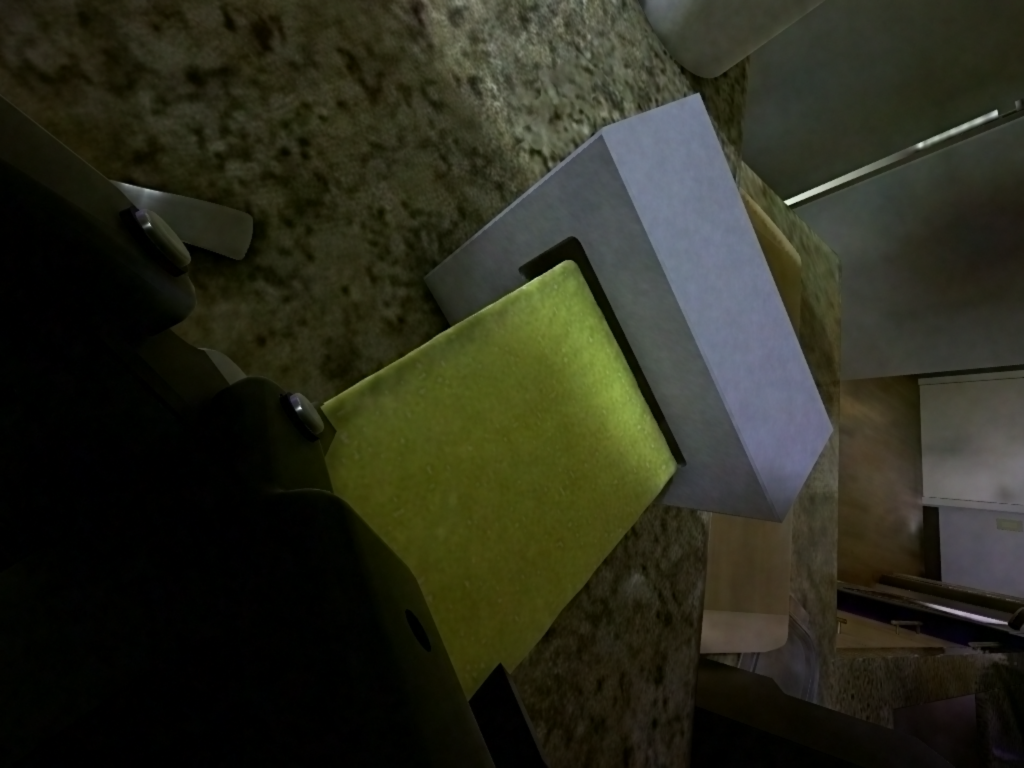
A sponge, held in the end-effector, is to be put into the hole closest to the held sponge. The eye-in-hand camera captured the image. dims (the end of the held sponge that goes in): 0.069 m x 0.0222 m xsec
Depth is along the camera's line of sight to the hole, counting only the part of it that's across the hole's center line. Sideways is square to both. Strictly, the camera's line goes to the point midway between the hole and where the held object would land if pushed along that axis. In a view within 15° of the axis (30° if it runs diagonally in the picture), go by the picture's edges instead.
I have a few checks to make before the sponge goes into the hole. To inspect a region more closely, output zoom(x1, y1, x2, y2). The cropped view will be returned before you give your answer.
zoom(340, 160, 900, 720)
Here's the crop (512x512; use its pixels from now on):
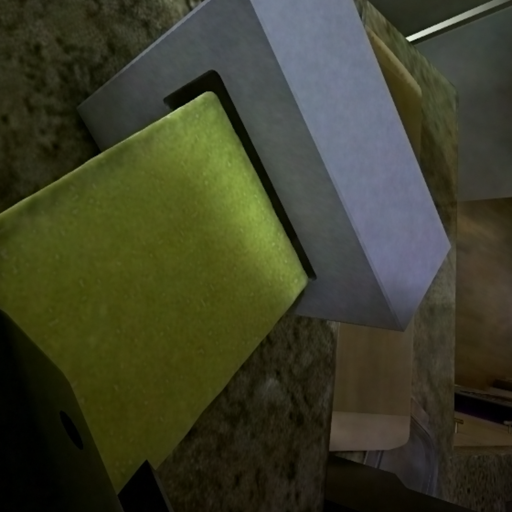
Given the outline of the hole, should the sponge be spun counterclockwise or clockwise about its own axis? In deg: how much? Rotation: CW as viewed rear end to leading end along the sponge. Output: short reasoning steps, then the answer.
Across its leading end, its midline runs from x=193, y=100 to x=287, y=277
Matched to the hole, that would run from x=194, y=99 to x=286, y=277
So it's rolled about 1° counterclockwise
=> Clockwise, 1 degree
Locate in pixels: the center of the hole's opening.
x=238, y=187
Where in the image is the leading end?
x=242, y=193
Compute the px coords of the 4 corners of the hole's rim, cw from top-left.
x=161, y=98, x=215, y=66, x=320, y=282, x=256, y=278
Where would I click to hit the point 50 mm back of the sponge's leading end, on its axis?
x=132, y=288
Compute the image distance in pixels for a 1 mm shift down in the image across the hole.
3.1
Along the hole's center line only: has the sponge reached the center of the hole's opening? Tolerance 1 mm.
Yes
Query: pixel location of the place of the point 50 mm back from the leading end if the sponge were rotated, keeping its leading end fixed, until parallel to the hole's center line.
x=132, y=288
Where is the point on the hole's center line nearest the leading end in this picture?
x=238, y=188
